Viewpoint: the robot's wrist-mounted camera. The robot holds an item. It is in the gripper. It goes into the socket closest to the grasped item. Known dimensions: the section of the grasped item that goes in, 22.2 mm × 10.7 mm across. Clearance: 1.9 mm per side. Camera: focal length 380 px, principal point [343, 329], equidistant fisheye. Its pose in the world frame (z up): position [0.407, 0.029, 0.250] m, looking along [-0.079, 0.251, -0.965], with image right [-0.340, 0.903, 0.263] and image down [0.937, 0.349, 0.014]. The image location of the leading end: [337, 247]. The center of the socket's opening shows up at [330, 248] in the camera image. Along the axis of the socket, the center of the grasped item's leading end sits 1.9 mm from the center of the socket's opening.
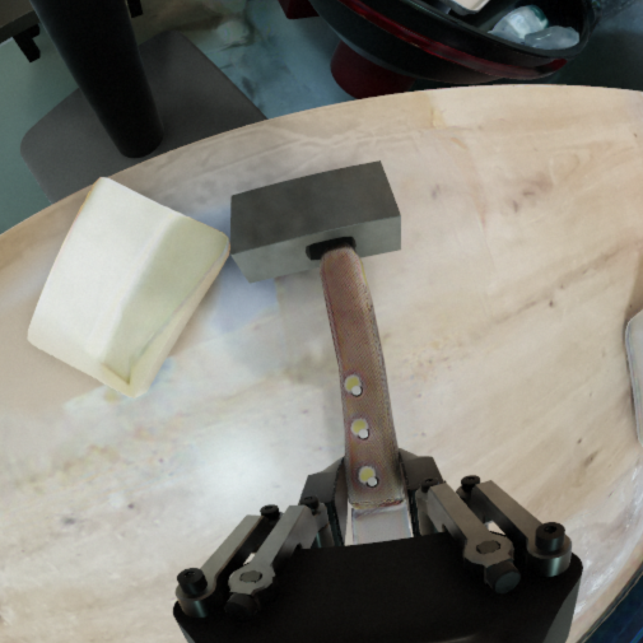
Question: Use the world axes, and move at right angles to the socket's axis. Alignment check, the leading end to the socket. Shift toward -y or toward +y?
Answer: -y
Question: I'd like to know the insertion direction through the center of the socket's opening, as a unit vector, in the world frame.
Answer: [-0.81, -0.35, -0.48]
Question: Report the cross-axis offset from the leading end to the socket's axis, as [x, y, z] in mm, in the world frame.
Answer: [2.4, -1.7, -2.9]
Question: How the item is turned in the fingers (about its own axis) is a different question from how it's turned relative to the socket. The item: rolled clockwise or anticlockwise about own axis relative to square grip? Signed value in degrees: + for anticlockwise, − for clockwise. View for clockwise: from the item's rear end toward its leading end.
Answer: 11
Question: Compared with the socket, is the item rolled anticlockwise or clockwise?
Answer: Anticlockwise
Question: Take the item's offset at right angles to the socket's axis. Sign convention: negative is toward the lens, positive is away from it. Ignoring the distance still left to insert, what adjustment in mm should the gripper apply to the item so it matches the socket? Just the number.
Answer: 2.3
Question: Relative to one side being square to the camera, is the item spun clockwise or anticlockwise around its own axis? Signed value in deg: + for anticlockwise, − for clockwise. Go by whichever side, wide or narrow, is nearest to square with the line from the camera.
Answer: 13
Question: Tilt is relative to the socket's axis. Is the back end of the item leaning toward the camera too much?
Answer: No
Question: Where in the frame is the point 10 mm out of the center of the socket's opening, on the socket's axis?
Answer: [334, 264]
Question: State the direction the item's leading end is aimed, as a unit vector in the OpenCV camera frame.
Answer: [-0.17, -0.96, 0.21]
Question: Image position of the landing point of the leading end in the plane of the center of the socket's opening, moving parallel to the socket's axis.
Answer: [336, 244]
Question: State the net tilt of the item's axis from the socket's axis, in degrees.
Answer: 14°
